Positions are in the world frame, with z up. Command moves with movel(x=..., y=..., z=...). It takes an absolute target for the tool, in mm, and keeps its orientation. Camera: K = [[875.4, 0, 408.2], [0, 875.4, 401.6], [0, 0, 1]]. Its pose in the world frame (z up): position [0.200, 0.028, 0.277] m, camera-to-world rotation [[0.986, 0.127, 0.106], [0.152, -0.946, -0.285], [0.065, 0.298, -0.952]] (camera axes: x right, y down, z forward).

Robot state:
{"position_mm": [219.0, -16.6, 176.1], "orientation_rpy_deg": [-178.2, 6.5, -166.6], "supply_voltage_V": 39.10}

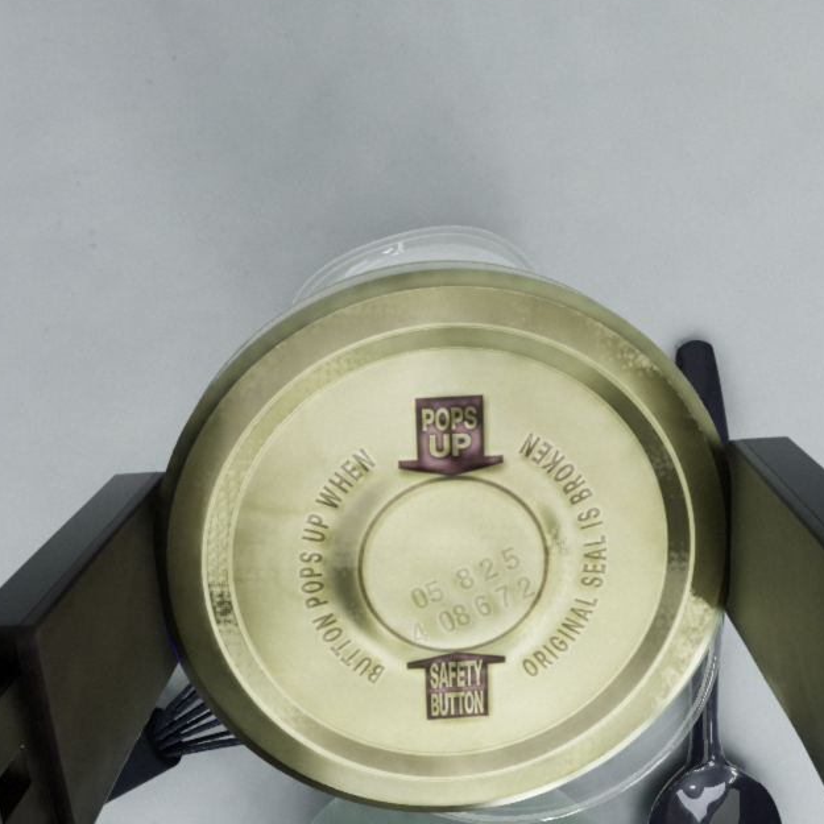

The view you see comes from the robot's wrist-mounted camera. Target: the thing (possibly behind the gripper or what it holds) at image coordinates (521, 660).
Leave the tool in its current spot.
movel(x=219.0, y=-16.6, z=176.1)
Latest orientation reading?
[-178.2, 6.5, -166.6]
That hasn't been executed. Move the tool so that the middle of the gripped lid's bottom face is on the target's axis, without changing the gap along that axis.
movel(x=234.7, y=-38.4, z=176.1)
